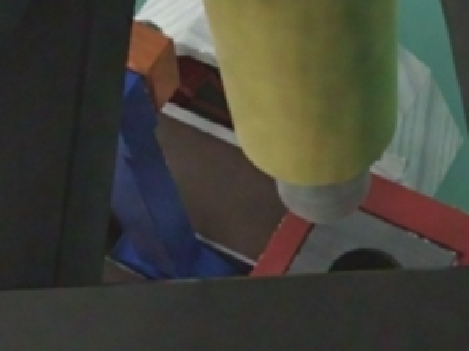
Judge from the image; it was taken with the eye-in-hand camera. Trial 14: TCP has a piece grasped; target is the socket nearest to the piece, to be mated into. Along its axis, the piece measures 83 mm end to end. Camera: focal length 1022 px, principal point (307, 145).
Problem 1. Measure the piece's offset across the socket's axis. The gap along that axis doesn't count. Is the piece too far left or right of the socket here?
left

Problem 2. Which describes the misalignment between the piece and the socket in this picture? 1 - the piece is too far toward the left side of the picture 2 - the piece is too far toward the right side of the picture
1

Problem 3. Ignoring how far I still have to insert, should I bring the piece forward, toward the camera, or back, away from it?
I should bring it forward.

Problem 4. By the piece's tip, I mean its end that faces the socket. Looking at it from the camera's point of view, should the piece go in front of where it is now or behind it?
front

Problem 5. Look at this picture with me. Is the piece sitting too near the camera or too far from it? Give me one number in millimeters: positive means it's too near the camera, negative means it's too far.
-2 mm
